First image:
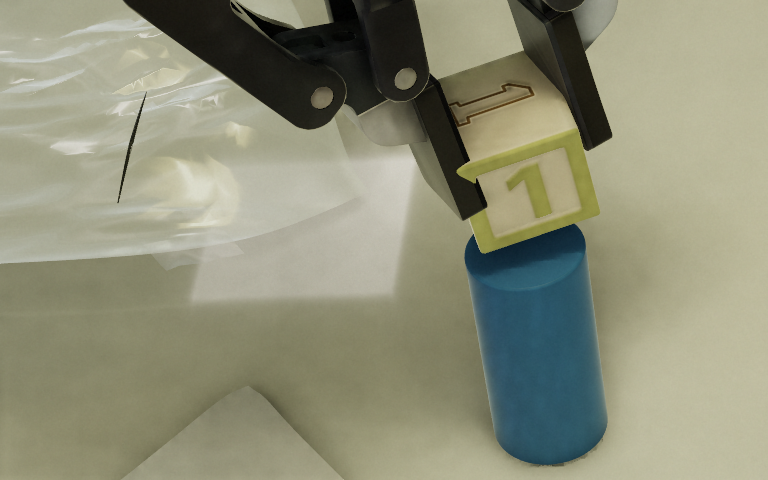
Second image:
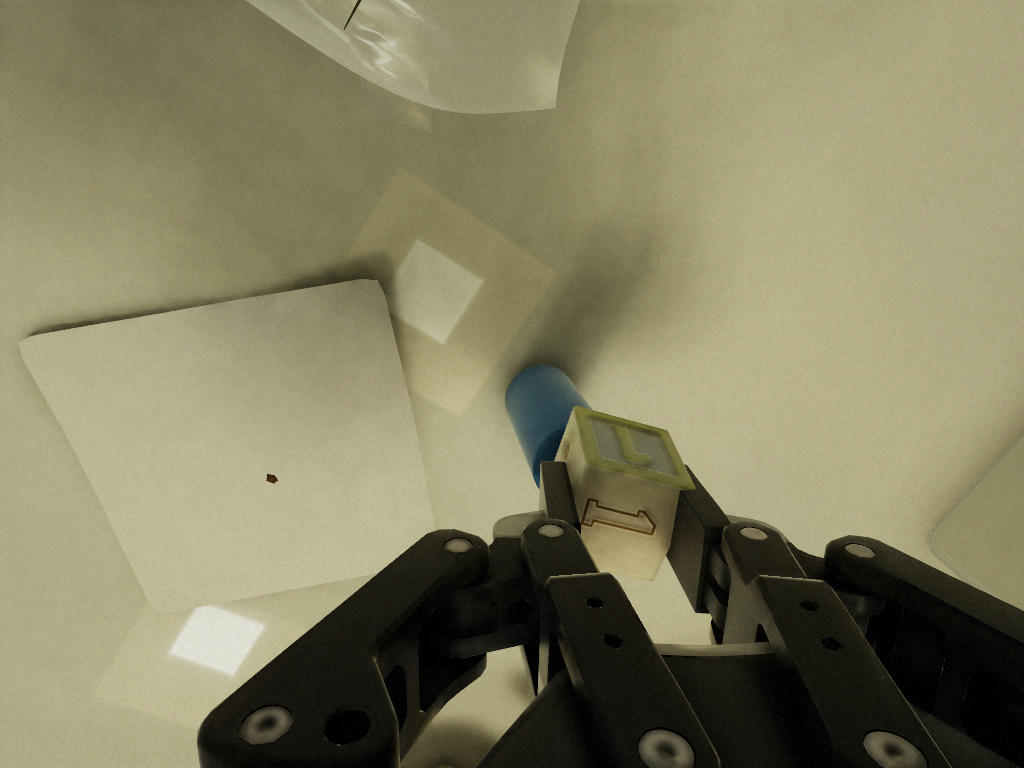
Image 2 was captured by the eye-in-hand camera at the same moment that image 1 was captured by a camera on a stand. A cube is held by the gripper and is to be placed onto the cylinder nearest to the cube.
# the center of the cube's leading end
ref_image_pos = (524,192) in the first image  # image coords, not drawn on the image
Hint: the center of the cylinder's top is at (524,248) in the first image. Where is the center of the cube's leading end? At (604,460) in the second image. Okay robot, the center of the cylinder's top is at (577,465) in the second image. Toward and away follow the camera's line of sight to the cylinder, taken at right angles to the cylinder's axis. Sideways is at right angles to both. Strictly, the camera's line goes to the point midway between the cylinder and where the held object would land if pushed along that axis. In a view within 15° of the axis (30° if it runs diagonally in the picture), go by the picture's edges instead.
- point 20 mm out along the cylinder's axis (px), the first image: (514,183)
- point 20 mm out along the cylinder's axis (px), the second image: (596,498)
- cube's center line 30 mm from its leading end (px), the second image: (622,523)
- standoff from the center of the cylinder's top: 0.0103 m
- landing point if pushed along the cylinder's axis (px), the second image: (594,445)
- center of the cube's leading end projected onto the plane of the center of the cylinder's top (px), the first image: (529,225)

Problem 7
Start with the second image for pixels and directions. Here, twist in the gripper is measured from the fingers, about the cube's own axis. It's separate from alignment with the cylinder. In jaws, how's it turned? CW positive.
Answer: +14°

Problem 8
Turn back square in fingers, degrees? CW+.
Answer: -14°

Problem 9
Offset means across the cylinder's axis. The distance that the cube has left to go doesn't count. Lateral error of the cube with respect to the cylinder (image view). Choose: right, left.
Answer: Right

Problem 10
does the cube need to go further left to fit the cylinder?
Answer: yes

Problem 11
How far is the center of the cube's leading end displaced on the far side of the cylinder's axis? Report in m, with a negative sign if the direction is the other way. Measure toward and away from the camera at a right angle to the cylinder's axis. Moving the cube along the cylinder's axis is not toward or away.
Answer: -0.0031

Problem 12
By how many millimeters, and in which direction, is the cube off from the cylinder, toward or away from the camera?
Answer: 3.1 mm toward the camera

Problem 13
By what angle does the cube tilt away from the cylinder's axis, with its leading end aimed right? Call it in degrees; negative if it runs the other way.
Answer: 9

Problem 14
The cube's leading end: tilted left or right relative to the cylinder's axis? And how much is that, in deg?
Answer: right, 9 deg

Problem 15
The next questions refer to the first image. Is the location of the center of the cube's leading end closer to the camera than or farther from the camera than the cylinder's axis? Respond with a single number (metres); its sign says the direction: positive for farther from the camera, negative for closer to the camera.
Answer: 0.0081
